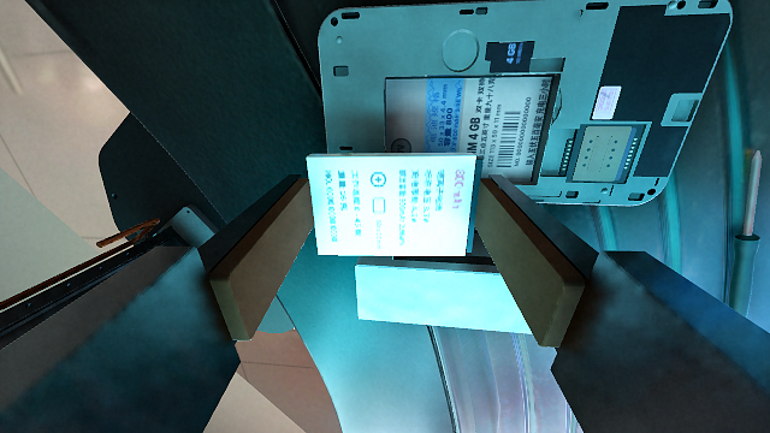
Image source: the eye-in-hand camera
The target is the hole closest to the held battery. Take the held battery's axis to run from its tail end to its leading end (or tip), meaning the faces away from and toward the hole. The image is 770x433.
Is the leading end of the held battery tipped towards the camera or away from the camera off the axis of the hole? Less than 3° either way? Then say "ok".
ok

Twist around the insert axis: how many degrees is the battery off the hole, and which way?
5.1°, counterclockwise

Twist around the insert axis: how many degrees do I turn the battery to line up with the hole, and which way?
5.1°, clockwise

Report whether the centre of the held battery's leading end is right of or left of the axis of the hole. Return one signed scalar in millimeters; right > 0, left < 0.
-25.0

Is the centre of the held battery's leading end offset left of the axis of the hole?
yes

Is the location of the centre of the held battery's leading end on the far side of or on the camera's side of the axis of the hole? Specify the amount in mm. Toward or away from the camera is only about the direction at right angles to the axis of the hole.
camera's side, 5.9 mm

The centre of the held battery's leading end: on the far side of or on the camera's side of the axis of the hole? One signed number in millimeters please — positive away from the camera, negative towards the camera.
-5.9
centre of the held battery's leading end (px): [393, 252]
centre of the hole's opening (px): [467, 259]
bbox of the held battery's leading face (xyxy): [317, 249, 470, 256]
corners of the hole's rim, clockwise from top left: [393, 251], [543, 259], [550, 268], [391, 259]
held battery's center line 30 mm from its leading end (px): [393, 164]
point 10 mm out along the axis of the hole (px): [470, 234]
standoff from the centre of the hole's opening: 3.9 mm
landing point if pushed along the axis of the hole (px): [393, 262]
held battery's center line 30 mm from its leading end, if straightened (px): [393, 165]
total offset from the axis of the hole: 25.7 mm
